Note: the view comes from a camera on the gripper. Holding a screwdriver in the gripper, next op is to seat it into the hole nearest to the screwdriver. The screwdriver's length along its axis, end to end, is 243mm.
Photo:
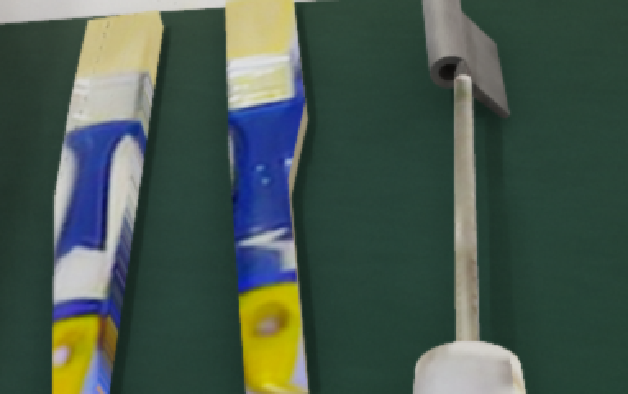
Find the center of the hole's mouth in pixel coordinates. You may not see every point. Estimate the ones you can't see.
(449, 72)

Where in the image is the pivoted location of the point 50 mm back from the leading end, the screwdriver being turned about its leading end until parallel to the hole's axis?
(477, 166)

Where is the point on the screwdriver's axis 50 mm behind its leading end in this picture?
(466, 167)

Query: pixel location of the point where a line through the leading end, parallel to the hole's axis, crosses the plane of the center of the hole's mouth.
(461, 57)

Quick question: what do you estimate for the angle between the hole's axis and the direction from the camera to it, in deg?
39°

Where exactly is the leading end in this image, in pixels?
(462, 62)

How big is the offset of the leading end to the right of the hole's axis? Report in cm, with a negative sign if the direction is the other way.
0.47

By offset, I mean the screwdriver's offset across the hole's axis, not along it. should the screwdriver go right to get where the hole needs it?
no

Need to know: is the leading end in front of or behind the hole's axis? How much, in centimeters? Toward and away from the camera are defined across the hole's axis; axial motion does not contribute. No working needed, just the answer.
In front, 0.54 cm

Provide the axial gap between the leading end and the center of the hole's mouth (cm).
0.26 cm

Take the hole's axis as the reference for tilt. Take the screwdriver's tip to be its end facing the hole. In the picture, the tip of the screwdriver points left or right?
right
